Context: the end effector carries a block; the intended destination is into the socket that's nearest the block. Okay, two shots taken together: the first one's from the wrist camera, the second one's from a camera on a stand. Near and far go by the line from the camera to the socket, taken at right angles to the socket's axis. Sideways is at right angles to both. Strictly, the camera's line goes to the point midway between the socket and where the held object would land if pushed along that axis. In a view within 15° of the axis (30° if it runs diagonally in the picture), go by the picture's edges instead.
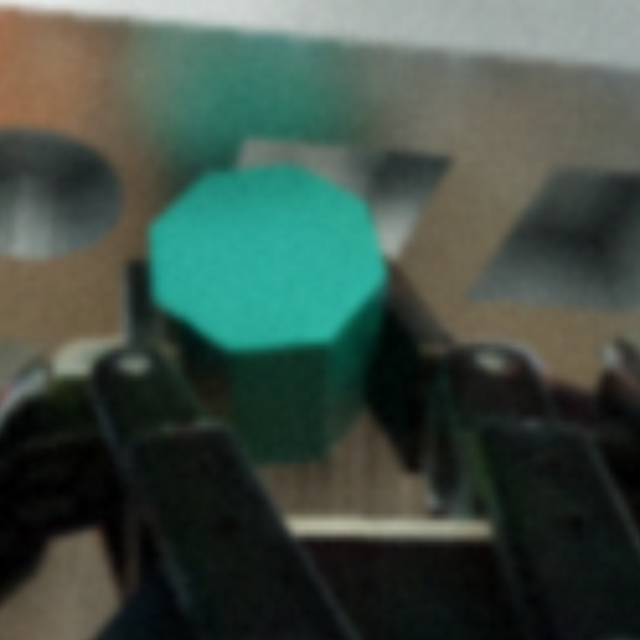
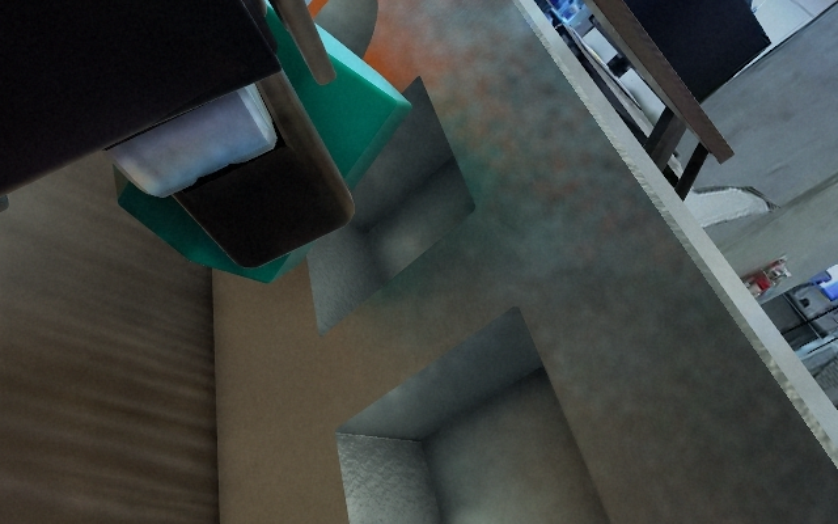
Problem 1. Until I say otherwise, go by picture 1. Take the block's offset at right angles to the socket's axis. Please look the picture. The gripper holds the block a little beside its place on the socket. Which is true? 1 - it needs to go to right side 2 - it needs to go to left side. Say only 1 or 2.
1
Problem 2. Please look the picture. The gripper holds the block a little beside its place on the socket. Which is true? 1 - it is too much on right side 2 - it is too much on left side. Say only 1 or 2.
2
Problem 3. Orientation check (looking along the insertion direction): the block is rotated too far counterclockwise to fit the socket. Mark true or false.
True
